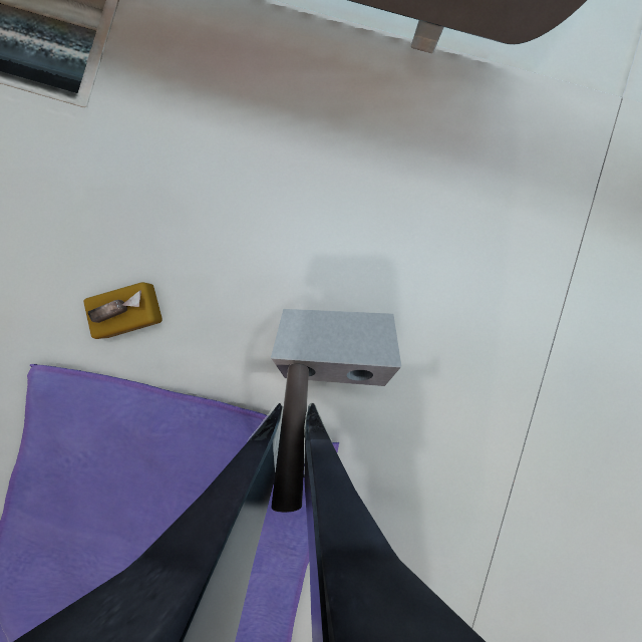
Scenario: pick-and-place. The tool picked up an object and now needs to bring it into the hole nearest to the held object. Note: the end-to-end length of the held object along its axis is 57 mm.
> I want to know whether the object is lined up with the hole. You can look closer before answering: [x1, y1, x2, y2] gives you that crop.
[200, 330, 390, 520]
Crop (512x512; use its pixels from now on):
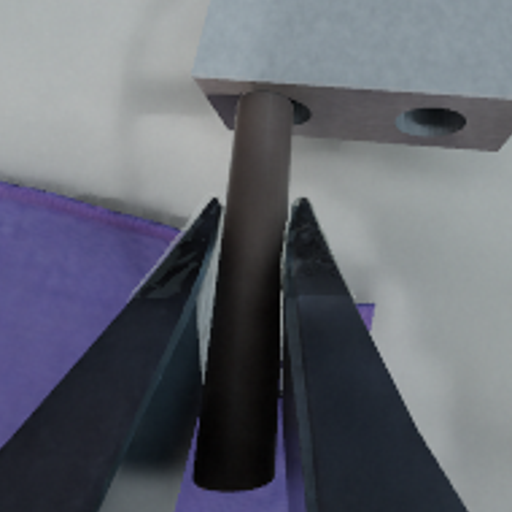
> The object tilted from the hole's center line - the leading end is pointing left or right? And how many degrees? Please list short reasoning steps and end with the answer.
Leading end at (265, 104)
50 mm back along its center line: (240, 412)
If it were straight, that would be at (215, 409)
The difference has a component of 24.8 px right
At about 6.36 px/mm, that's 24.8 / 6.36 = 3.9 mm
Its back end leans asin(3.9 / 50) = 4° that way, so its leading end points left
=> 4° left
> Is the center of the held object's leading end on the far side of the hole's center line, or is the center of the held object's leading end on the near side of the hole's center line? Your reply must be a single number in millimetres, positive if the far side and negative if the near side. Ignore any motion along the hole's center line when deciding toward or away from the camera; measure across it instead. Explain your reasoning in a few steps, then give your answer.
Leading end at (265, 104), hole at (278, 111)
Gap along the axis ≈ 0.8 mm
Pushed straight in, it lands at (266, 101)
Its miss has a component of 8.9 px to the near side
Scale that way ≈ 1.51 px/mm
Offset = 8.9 / 1.51 = 5.9 mm
=> -5.9
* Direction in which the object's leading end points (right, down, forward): [0.01, -0.81, 0.59]
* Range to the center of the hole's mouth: 11.8 cm
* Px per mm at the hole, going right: 4.4
